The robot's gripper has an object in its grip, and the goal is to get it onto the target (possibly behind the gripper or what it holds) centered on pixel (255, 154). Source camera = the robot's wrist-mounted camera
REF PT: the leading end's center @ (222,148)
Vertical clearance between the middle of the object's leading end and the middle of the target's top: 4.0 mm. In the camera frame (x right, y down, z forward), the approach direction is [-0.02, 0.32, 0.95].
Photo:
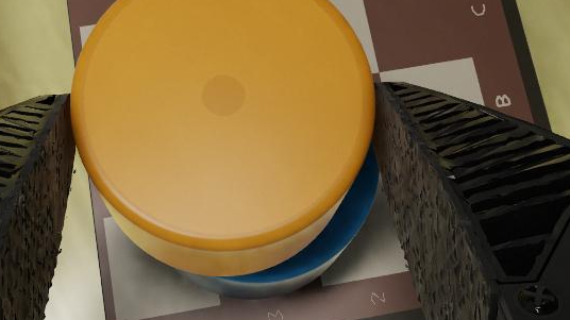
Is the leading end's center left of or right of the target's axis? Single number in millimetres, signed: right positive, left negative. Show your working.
Leading end at (222,148), target at (255,154)
Gap along the axis ≈ 4.0 mm
Pushed straight on, it lands at (222,153)
Its miss has a component of 33.3 px left
Scale that way ≈ 4.64 px/mm
Offset = 33.3 / 4.64 = 7.2 mm
Final answer: -7.2
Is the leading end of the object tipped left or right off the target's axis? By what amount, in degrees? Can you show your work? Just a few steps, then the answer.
Leading end at (222,148)
30 mm back along its center line: (223,106)
If it were straight, that would be at (223,107)
The difference has a component of 0.5 px left
At about 5.48 px/mm, that's 0.5 / 5.48 = 0.1 mm
Its upper end leans asin(0.1 / 30) = 0° that way
Final answer: 0 degrees
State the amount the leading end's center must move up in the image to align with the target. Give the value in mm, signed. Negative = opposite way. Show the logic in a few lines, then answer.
Leading end at (222,148), target at (255,154)
Gap along the axis ≈ 4.0 mm
Pushed straight on, it lands at (222,153)
Its miss has a component of 0.8 px up in the image
Scale that way ≈ 4.51 px/mm
Offset = 0.8 / 4.51 = 0.2 mm
Final answer: -0.2
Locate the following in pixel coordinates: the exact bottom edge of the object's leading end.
(221,277)
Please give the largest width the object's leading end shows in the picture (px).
255 px
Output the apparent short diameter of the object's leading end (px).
245 px
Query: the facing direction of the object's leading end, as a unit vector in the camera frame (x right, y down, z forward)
[-0.02, 0.32, 0.95]
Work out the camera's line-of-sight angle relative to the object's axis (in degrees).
15 degrees
